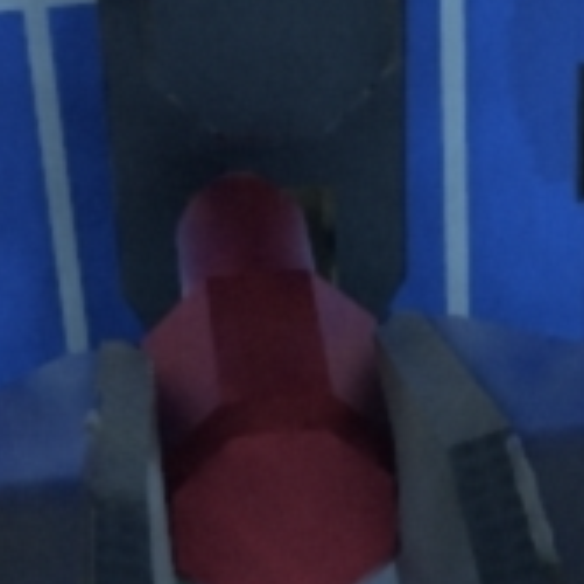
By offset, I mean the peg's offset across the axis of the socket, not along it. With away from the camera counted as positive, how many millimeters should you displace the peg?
3.7 mm

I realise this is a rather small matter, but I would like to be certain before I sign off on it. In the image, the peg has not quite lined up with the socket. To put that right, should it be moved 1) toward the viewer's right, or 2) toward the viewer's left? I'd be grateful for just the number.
1

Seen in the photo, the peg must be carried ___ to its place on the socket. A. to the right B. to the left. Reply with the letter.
A

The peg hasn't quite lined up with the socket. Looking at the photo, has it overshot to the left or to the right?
It has overshot to the left.
